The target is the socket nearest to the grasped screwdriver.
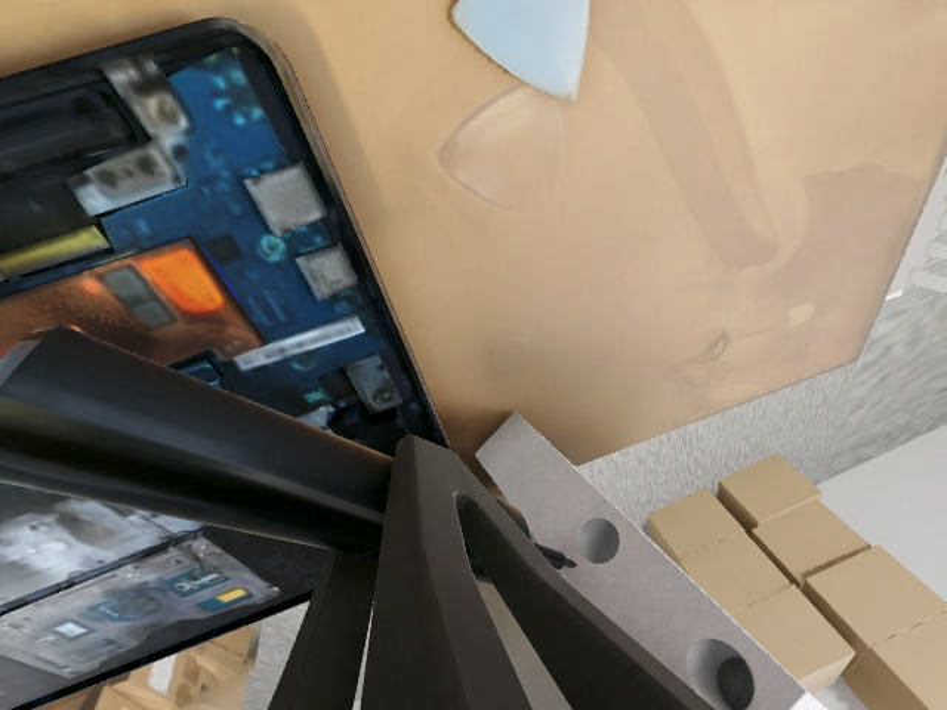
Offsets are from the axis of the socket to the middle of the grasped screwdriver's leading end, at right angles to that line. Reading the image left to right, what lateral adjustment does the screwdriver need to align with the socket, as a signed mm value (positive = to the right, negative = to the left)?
+7.3 mm
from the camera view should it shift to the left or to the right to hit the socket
to the right
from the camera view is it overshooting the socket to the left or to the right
to the left
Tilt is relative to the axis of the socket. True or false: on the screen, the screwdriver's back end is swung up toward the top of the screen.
False
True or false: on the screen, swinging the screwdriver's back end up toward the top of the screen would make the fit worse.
False
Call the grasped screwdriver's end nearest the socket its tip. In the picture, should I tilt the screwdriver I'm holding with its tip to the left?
Yes
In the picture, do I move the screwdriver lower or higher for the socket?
Move it higher in the picture.
